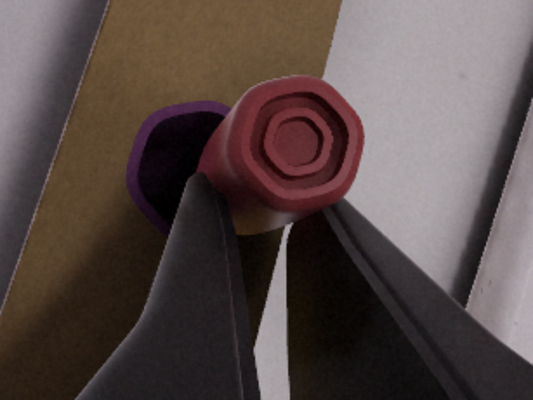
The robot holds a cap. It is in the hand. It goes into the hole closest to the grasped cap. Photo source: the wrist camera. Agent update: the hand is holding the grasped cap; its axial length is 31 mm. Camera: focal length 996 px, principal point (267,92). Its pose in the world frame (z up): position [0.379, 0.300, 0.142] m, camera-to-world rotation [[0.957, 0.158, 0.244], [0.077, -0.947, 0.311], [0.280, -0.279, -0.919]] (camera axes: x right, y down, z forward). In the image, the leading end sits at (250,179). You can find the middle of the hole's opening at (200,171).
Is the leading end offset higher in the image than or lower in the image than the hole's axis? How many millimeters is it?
lower, 1 mm

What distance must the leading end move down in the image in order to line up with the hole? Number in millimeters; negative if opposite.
-1

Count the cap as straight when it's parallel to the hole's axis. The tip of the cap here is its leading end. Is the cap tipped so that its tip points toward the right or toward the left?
Its tip points toward the right.

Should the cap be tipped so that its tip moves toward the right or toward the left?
Its tip should move toward the left.

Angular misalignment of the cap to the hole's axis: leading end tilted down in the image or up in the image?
up

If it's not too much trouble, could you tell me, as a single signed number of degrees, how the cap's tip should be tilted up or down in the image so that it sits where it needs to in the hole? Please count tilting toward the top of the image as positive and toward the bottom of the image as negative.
-6°

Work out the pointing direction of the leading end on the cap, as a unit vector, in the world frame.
[0.12, 0.11, -0.99]

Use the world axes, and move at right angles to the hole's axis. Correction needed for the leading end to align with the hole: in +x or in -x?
-x

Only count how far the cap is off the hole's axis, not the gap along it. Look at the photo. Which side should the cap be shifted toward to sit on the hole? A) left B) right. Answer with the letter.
A

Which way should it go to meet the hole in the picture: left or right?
Left

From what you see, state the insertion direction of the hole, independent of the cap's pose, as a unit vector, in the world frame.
[0.00, 0.00, -1.00]

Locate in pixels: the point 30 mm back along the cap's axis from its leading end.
(298,141)

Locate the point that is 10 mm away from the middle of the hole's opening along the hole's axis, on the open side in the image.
(221,151)

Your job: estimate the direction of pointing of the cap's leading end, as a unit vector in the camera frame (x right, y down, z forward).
[-0.15, 0.19, 0.97]

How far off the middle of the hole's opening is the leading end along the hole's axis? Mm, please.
2 mm

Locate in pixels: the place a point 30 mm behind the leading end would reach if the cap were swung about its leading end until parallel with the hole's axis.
(343,109)

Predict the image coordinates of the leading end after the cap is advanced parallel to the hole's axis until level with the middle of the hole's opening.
(244,183)
